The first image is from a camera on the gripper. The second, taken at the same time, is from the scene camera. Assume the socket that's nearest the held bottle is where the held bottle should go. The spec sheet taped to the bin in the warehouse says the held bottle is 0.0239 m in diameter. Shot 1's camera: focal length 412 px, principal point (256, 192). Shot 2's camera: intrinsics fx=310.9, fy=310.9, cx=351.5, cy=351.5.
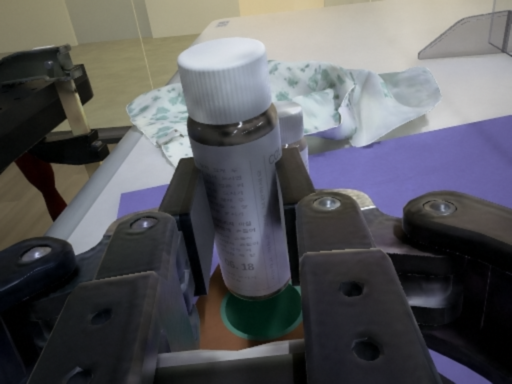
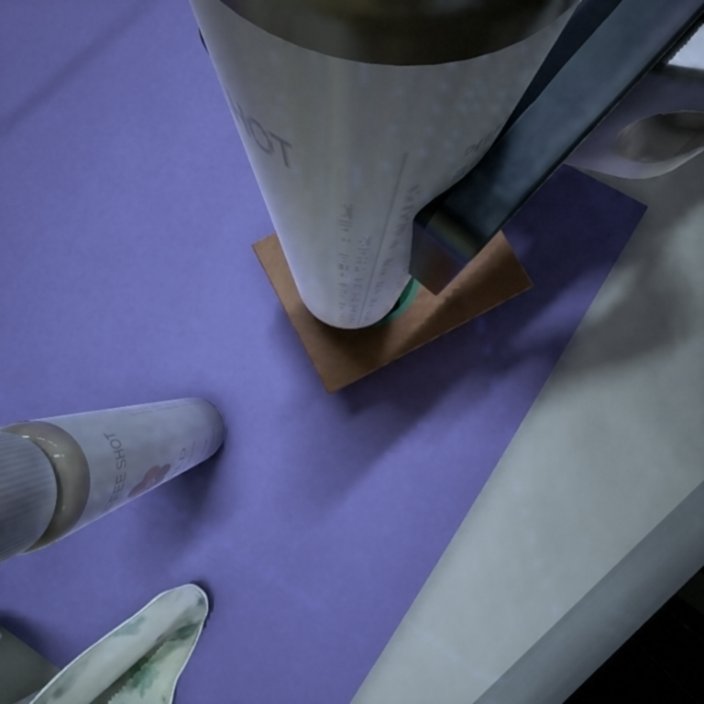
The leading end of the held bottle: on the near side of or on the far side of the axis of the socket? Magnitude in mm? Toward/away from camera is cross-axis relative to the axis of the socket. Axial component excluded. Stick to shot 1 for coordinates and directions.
far side, 6 mm

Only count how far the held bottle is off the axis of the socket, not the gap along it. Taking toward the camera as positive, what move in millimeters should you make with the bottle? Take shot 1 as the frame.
6 mm

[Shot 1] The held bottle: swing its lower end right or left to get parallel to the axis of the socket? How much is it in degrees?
left, 1 degree

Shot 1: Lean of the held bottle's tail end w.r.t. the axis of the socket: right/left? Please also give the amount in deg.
left, 1 degree

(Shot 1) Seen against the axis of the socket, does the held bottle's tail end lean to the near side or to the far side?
near side

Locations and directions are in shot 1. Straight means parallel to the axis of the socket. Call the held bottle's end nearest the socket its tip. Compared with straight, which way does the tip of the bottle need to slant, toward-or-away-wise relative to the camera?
Toward the camera
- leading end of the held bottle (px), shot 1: (258, 275)
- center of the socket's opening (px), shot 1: (263, 304)
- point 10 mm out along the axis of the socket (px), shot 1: (260, 283)
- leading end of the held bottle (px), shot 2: (349, 282)
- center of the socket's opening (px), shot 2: (364, 271)
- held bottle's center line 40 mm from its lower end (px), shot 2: (361, 153)
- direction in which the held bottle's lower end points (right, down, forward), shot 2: [-0.04, 0.14, 0.99]
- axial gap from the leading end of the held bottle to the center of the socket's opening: 8 mm
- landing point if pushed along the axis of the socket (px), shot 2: (350, 291)
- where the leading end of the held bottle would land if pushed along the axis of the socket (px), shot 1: (260, 291)

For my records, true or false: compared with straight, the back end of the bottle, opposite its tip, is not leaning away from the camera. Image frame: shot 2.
False

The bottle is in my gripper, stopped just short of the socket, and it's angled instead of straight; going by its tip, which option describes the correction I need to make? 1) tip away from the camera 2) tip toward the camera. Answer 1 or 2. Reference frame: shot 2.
1

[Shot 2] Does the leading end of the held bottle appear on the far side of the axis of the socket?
no

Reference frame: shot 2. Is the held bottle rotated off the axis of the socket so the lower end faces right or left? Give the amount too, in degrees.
left, 5 degrees

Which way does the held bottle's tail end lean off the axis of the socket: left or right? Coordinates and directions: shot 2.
right
